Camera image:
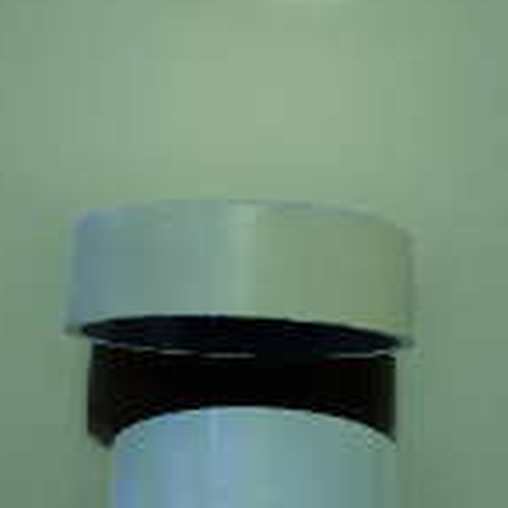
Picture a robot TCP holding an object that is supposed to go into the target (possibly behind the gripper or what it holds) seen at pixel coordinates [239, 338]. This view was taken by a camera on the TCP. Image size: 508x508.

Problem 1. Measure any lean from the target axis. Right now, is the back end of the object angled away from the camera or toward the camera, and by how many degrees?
Toward the camera, 13 degrees

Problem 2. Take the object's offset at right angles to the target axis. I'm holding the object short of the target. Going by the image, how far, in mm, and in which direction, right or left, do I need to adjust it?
2 mm, left
